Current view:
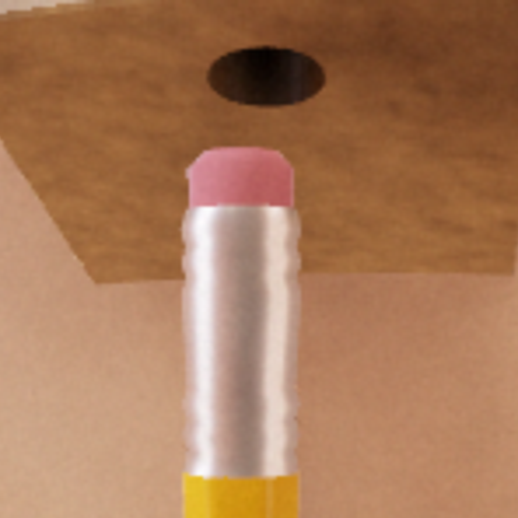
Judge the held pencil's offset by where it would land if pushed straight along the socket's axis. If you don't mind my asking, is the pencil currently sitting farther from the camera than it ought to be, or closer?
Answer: closer

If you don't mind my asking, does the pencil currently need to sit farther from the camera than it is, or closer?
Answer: farther

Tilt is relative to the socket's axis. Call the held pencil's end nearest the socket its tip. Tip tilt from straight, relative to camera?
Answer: 23° toward the camera.

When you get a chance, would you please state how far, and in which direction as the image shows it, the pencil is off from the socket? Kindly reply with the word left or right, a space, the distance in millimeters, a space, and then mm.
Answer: left 2 mm
